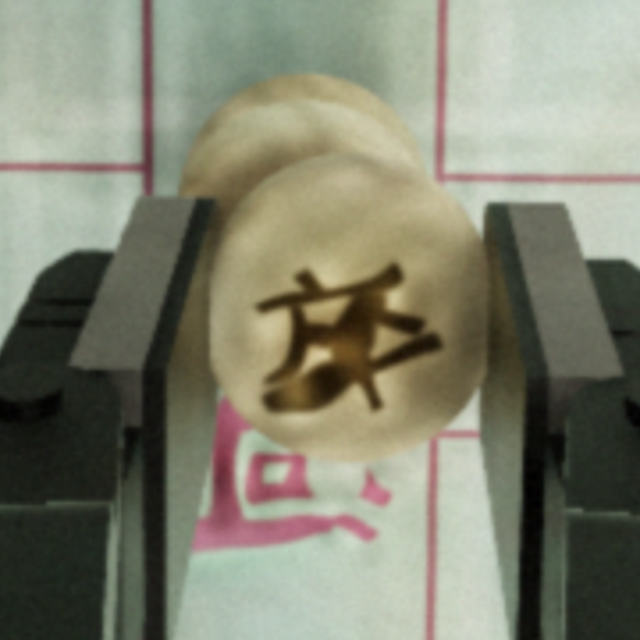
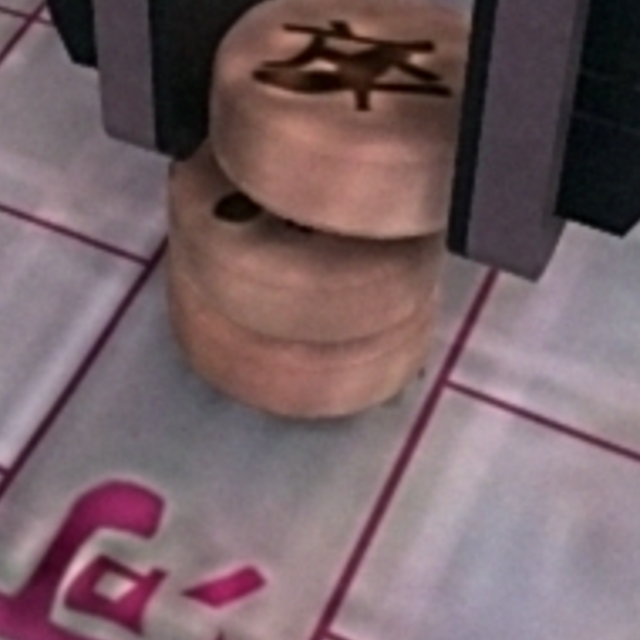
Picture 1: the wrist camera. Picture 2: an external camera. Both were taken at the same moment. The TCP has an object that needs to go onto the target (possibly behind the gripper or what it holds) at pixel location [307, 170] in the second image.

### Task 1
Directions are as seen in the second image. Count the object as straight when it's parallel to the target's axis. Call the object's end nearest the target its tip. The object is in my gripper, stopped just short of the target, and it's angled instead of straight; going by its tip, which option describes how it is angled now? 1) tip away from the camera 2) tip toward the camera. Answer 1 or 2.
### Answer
2
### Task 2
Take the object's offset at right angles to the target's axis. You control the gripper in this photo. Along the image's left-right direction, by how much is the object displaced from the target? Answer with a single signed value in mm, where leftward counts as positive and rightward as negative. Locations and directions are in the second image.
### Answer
-4 mm
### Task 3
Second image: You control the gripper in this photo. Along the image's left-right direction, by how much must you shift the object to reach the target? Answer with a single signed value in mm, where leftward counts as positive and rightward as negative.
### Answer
+4 mm
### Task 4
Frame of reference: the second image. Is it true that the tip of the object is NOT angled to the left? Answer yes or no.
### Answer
no
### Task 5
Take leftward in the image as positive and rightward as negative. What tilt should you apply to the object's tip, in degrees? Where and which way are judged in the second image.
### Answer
-3°
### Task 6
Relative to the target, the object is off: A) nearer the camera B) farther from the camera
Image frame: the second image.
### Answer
A
